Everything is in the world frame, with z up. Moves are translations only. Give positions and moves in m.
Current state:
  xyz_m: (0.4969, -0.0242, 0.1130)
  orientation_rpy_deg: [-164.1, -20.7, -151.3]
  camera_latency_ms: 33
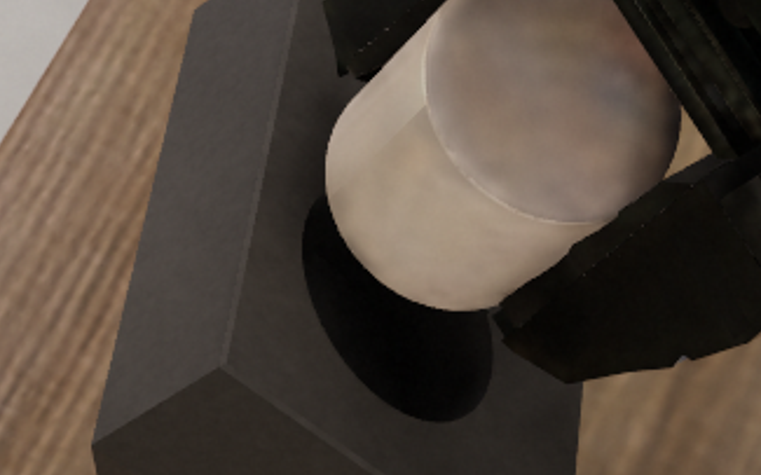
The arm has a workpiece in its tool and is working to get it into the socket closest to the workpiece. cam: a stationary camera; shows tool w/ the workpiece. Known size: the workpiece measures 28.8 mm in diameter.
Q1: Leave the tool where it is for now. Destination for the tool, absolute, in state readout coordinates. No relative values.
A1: (0.4969, -0.0242, 0.1130)
